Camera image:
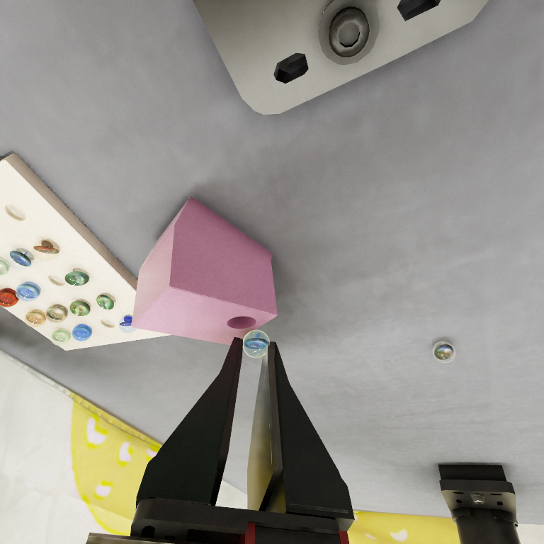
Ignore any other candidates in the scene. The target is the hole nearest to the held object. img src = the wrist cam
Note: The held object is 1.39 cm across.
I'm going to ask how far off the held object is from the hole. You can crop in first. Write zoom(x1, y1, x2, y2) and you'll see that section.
zoom(200, 280, 300, 380)
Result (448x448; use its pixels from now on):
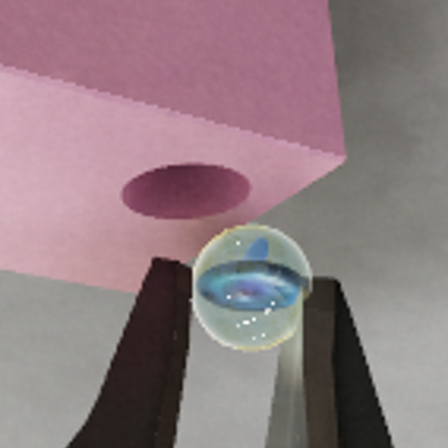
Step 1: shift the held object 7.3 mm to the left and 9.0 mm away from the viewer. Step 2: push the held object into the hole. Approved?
No. That move goes the wrong way. Swing the held object's back end 5° to the right and 6° away from the viewer, pivoting on its leading end. Move the held object 7.3 mm to the left and 9.0 mm toward the viewer. Then slide it straight in.
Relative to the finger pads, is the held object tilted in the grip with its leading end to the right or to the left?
left
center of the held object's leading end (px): (253, 232)
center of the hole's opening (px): (186, 192)
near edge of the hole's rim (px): (183, 163)
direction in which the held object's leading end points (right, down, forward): [-0.01, -0.77, 0.63]
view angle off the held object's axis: 61°
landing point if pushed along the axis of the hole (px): (252, 220)
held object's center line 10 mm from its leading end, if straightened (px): (259, 315)
